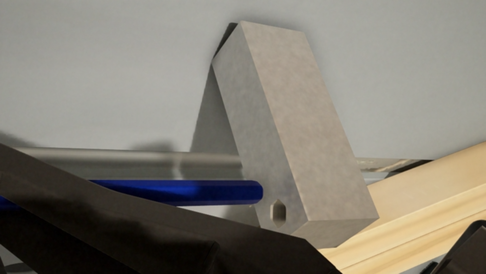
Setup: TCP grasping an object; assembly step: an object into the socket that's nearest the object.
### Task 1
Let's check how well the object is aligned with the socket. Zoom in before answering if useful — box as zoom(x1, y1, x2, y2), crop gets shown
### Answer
zoom(160, 110, 310, 260)
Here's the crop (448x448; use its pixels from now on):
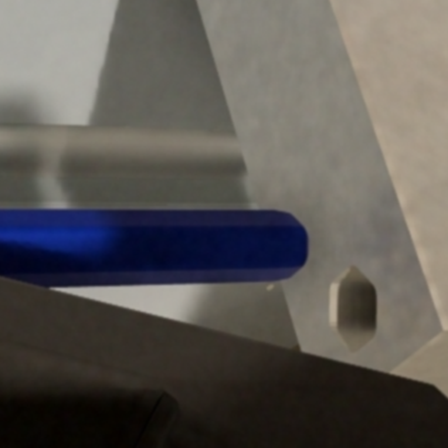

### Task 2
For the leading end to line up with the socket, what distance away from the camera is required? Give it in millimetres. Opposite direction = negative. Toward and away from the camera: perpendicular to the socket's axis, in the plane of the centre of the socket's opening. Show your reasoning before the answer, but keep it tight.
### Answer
Leading end at [298, 245], socket at [352, 309]
Gap along the axis ≈ 5.0 mm
Pushed straight in, it lands at [341, 245]
Its miss has a component of 9.5 px away from the camera
Scale that way ≈ 6.31 px/mm
Offset = 9.5 / 6.31 = 1.5 mm
=> -1.5

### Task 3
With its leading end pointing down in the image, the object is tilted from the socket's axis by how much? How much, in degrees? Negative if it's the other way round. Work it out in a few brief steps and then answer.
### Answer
Leading end at [298, 245]
20 mm back along its center line: [112, 247]
If it were straight, that would be at [109, 246]
The difference has a component of 1.3 px down in the image
At about 11.58 px/mm, that's 1.3 / 11.58 = 0.1 mm
Its rear end leans asin(0.1 / 20) = 0° that way
=> 0
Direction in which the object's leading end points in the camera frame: [0.82, 0.05, 0.57]
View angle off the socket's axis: 53 degrees
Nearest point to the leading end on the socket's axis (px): [308, 310]
